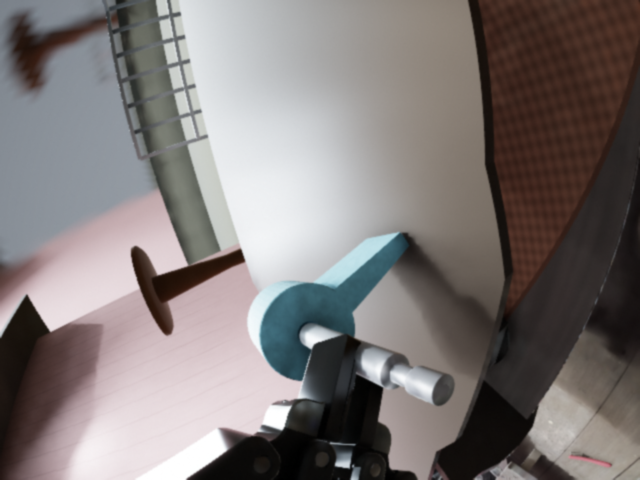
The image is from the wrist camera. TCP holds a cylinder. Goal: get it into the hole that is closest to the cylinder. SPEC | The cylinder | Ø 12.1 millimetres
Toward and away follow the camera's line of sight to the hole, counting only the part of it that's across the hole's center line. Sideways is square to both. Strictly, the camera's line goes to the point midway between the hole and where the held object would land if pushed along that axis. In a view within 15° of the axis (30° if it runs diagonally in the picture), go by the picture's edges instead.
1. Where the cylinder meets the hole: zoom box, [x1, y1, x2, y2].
[250, 290, 350, 390]
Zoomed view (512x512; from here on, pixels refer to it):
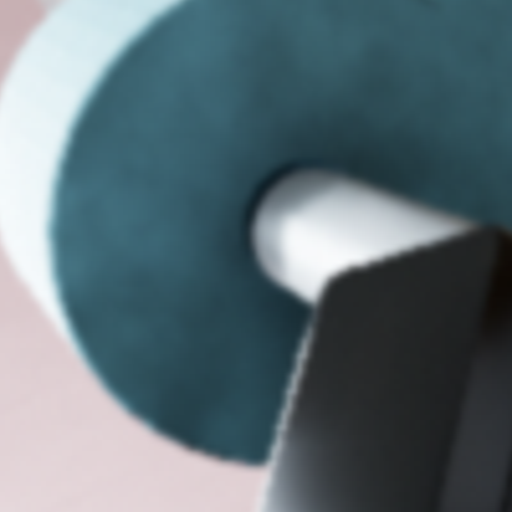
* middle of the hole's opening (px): (307, 224)
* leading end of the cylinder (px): (310, 229)
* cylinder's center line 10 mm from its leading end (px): (354, 249)
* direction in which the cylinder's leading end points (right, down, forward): [-0.43, 0.08, 0.90]
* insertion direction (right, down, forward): [-0.36, 0.09, 0.93]
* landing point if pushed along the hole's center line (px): (302, 224)
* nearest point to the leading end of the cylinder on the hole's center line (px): (314, 228)
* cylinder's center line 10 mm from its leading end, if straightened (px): (347, 249)

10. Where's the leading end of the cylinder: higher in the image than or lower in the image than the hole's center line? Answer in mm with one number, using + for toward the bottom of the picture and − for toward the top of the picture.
0.3

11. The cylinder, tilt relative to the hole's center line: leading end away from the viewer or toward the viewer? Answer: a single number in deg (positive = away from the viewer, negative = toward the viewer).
-4
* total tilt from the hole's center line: 4°
